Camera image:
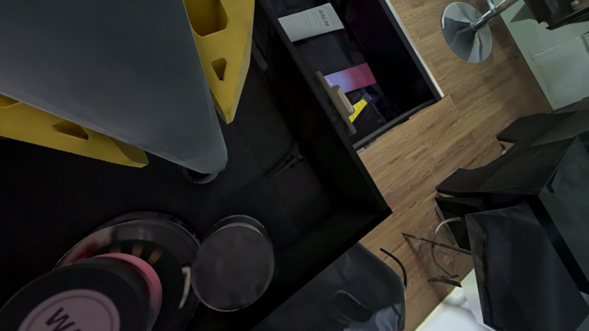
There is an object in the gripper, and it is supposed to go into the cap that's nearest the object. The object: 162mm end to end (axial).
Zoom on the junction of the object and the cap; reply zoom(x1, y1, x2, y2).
zoom(150, 80, 280, 210)
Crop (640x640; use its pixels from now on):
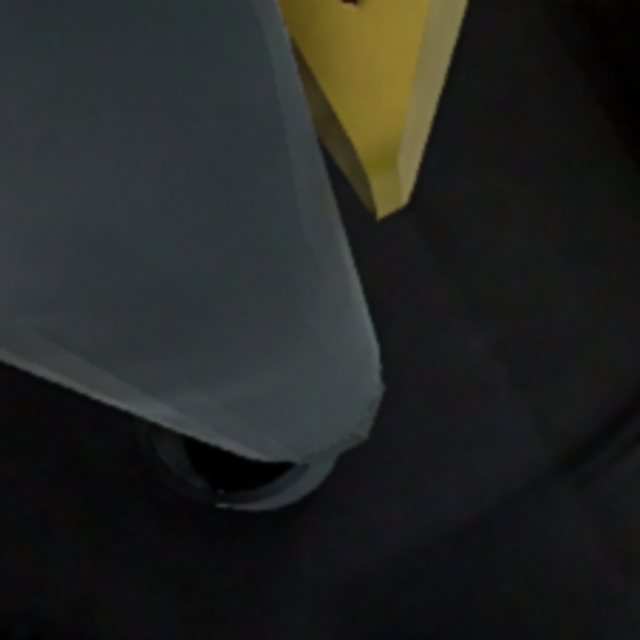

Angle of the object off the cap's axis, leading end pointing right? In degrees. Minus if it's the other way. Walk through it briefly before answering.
Leading end at (306, 393)
50 mm back along its center line: (211, 298)
If it were straight, that would be at (218, 304)
The difference has a component of 7.5 px left
At about 12.17 px/mm, that's 7.5 / 12.17 = 0.6 mm
Its back end leans asin(0.6 / 50) = 1° that way, so its leading end points right
So: 1

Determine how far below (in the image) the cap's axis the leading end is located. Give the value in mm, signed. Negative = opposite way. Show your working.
Leading end at (306, 393), cap at (232, 415)
Gap along the axis ≈ 7.5 mm
Pushed straight in, it lands at (314, 401)
Its miss has a component of 16.6 px toward the top of the picture
Scale that way ≈ 6.78 px/mm
Offset = 16.6 / 6.78 = 2.4 mm
So: -2.4

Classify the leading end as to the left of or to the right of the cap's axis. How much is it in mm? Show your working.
Leading end at (306, 393), cap at (232, 415)
Gap along the axis ≈ 7.5 mm
Pushed straight in, it lands at (314, 401)
Its miss has a component of 80.8 px right
Scale that way ≈ 7.39 px/mm
Offset = 80.8 / 7.39 = 10.9 mm
So: right, 10.9 mm

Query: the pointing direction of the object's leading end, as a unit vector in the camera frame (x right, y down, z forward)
[-0.23, 0.14, 0.96]

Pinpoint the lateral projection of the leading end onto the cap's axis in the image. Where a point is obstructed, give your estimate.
(220, 407)

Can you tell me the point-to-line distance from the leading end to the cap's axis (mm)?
11.2 mm

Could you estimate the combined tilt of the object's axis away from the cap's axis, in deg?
1 deg
